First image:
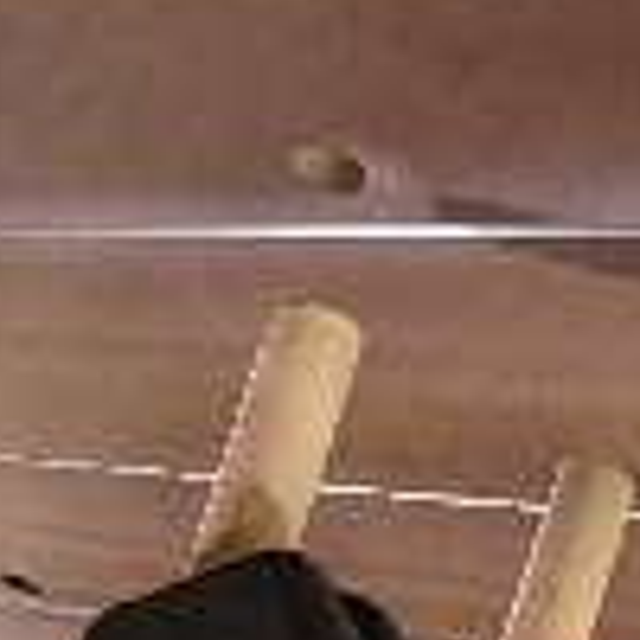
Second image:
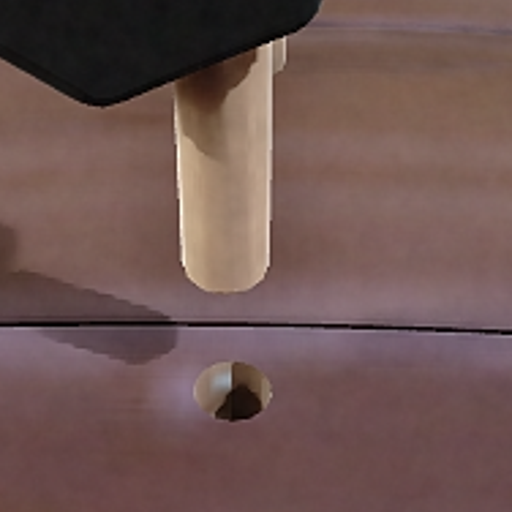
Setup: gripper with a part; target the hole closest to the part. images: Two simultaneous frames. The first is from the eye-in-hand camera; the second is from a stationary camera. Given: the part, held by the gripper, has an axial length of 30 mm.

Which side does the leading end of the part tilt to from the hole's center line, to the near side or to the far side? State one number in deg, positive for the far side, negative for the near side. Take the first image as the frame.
-3.2
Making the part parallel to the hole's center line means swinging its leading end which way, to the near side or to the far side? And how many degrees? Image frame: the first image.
3.2° to the far side
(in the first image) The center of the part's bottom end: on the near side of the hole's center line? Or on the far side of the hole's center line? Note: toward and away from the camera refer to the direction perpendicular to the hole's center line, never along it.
Far side
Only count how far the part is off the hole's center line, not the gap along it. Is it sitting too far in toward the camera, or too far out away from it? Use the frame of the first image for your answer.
Too far out away from it
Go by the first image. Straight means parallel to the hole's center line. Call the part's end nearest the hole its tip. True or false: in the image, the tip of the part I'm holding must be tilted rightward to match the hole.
True
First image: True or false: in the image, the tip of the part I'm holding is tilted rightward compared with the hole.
False
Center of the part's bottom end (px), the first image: (320,319)
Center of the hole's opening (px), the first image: (333,171)
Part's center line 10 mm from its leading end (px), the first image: (269,473)
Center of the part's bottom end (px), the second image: (225,271)
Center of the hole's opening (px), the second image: (232,390)
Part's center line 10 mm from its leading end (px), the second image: (223,146)
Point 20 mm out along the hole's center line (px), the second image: (230,165)
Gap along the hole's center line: 8.4 mm
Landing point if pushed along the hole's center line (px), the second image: (226,356)
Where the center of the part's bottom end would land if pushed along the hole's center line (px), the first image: (366,199)
